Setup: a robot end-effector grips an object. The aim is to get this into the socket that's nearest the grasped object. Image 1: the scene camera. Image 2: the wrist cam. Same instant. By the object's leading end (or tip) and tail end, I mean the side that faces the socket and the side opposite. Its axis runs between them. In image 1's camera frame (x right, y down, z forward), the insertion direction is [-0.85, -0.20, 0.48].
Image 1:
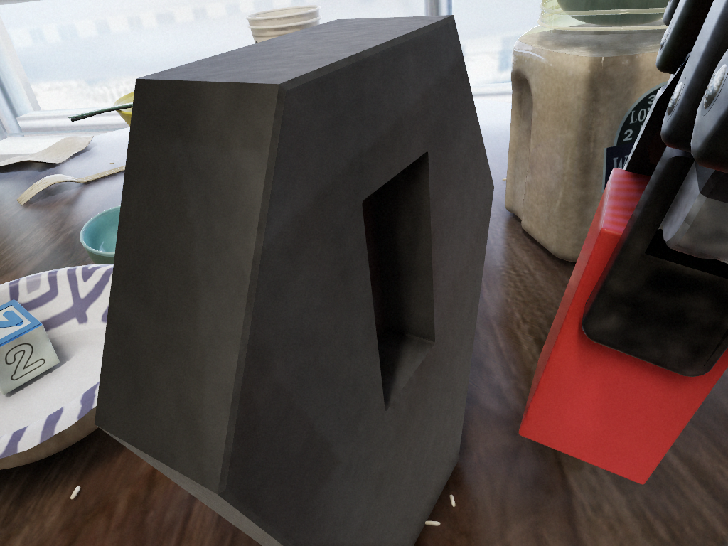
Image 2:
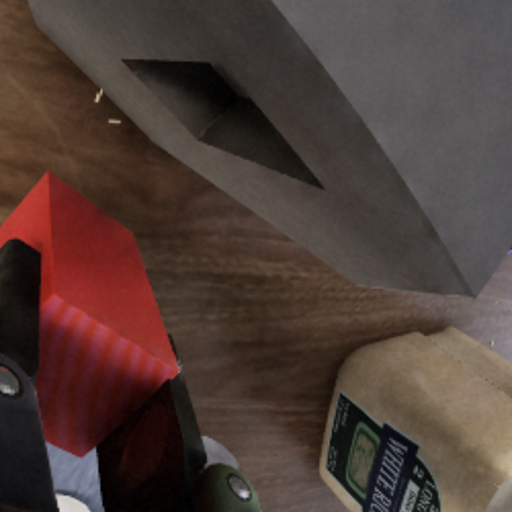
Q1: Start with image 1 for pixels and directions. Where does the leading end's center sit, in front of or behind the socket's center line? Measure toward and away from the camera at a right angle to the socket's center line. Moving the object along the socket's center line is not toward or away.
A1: behind
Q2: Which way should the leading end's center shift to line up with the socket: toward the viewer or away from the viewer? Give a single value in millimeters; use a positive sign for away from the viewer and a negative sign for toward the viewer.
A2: -3.8
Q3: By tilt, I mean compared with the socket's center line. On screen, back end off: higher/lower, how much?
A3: Lower, 5°
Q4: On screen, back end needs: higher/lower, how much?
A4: Higher, 5°
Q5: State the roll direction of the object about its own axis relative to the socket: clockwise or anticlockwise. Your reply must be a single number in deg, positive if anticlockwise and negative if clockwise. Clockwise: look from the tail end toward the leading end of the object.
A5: 0
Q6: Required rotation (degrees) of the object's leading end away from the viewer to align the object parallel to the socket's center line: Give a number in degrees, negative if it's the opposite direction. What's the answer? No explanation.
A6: 11
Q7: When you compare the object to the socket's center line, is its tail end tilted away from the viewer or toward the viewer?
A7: away
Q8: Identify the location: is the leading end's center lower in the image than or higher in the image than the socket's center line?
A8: higher
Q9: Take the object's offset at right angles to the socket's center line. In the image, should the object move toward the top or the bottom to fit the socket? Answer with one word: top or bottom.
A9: bottom
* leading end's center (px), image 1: (562, 308)
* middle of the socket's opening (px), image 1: (405, 286)
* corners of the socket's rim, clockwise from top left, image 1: (361, 201), (428, 149), (435, 342), (385, 412)
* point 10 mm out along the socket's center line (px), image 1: (441, 295)
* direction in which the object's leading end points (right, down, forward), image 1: [-0.90, -0.31, 0.30]
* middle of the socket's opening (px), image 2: (206, 112)
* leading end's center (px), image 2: (103, 255)
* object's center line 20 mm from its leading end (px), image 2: (47, 316)
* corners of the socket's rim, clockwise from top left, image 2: (119, 58), (220, 62), (327, 191), (197, 140)
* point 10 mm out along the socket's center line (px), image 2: (175, 145)
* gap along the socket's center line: 37.7 mm
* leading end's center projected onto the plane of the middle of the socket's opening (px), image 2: (221, 128)
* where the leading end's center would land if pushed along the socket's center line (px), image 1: (414, 274)
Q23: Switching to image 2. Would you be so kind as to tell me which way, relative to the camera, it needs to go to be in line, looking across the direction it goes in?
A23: Toward the camera
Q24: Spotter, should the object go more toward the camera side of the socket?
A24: Yes
